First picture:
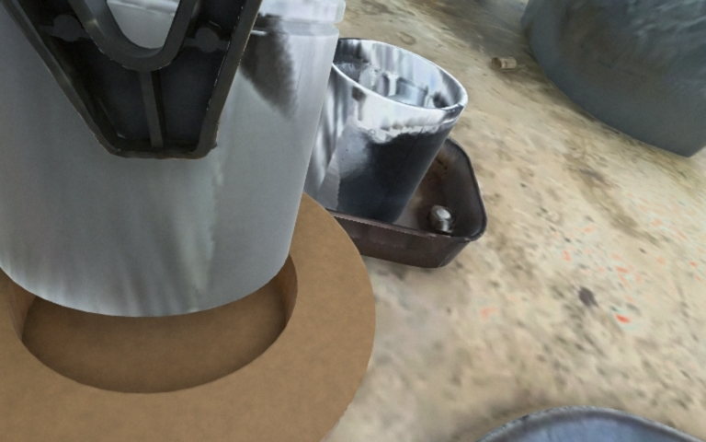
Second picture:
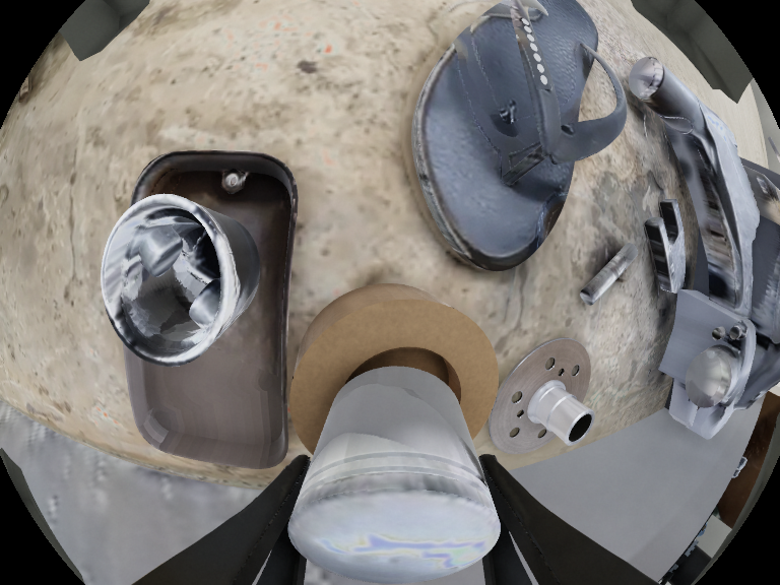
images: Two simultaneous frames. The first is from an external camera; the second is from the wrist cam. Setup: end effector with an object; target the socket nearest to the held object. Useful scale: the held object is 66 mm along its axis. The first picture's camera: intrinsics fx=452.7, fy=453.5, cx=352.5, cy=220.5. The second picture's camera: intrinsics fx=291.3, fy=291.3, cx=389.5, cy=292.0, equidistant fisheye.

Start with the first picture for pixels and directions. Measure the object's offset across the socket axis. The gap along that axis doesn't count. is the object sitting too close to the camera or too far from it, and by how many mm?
too far from the camera, 5.6 mm
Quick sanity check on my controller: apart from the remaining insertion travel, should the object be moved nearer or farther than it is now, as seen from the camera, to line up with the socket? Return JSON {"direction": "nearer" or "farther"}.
{"direction": "nearer"}
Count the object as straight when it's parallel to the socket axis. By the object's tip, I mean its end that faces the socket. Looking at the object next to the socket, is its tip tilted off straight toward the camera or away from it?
Its tip is tilted off toward the camera.
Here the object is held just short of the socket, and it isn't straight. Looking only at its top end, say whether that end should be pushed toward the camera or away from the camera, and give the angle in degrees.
Toward the camera, 12°
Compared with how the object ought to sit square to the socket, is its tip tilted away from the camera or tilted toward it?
Toward it
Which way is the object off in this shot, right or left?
It's off to the left.
